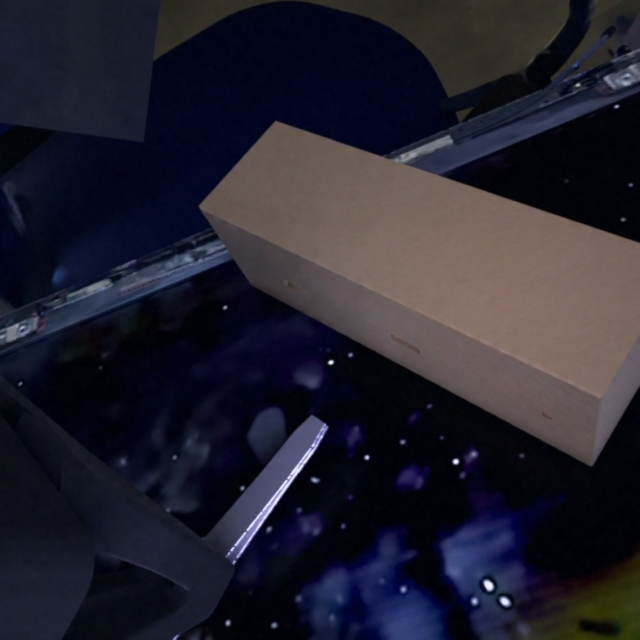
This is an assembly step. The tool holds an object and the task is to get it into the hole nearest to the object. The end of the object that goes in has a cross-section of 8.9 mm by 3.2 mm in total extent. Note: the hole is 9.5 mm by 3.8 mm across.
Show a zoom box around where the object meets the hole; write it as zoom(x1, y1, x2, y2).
zoom(180, 290, 430, 540)
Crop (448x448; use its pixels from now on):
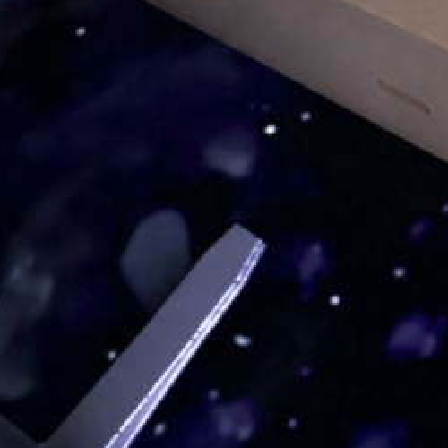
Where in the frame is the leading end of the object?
[251, 234]
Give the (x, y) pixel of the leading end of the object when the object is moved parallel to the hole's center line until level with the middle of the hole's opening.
[364, 81]
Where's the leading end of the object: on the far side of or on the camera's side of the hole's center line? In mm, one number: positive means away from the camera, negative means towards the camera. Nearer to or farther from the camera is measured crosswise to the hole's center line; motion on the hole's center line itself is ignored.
+5
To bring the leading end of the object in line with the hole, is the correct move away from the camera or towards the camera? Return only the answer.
Towards
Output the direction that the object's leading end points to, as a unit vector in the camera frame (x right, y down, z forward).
[0.61, -0.77, 0.20]
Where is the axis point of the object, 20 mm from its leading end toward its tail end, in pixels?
[167, 342]
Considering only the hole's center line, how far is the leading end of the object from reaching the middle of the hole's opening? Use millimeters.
30 mm
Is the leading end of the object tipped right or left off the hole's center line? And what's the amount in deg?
1° right
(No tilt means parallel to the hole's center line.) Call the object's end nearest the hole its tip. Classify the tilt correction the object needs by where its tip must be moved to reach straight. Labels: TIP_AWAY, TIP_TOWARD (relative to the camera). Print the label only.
TIP_AWAY
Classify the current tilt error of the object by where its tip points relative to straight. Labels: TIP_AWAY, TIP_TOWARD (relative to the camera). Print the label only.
TIP_TOWARD
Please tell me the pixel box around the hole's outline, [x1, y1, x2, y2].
[376, 77, 431, 116]
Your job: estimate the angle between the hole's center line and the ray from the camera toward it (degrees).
72
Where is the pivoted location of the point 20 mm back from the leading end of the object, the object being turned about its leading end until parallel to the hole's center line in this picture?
[169, 344]
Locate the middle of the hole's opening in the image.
[403, 96]
